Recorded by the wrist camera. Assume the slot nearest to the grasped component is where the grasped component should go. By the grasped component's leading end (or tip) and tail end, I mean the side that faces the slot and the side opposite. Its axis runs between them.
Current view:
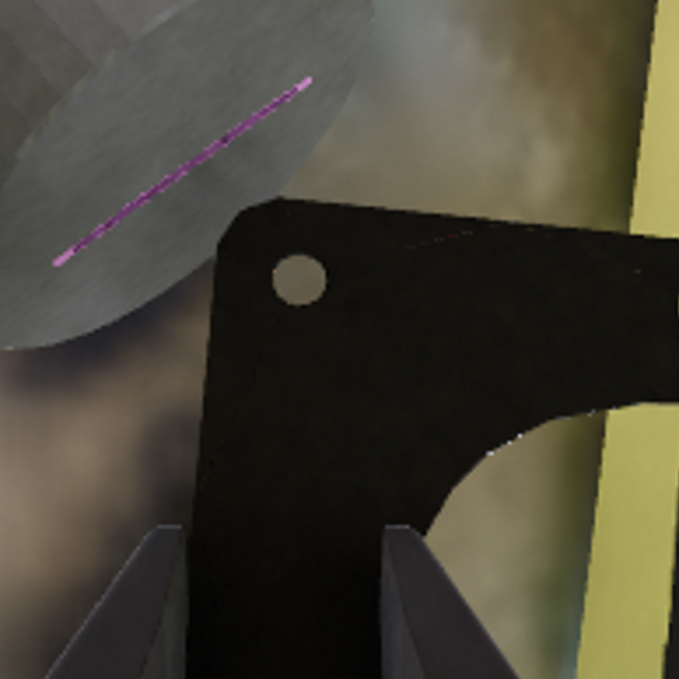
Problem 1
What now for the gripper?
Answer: It's lined up and straight, so push it straight in.

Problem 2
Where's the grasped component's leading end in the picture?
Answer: (239, 211)

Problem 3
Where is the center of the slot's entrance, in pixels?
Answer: (191, 164)

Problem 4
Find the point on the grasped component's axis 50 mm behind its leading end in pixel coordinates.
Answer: (542, 551)

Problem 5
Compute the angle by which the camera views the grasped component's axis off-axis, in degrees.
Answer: 71°

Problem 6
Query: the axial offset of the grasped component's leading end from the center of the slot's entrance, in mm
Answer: 9.3 mm

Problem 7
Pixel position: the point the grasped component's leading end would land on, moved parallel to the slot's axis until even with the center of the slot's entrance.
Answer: (192, 161)

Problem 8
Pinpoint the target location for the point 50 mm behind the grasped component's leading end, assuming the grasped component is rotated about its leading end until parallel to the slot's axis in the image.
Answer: (549, 543)
